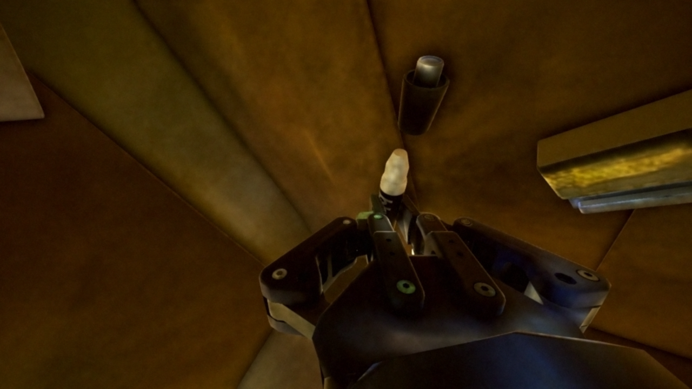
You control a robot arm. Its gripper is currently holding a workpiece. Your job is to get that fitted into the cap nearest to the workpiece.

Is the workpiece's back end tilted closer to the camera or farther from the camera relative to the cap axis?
Closer
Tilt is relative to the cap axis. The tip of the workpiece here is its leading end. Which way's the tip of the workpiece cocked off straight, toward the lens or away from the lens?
Away
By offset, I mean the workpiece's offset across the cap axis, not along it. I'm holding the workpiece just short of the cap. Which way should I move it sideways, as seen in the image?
Right.
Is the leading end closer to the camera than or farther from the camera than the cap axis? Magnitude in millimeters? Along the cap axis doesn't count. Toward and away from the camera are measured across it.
Farther, 3 mm
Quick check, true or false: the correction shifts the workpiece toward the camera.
True
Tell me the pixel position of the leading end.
(400, 152)
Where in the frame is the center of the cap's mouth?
(413, 125)
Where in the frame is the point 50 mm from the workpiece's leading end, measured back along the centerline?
(388, 206)
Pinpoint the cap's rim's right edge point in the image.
(427, 128)
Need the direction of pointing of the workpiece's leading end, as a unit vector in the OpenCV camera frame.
[0.01, -0.69, -0.72]
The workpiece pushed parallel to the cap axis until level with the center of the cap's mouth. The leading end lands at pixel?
(408, 121)
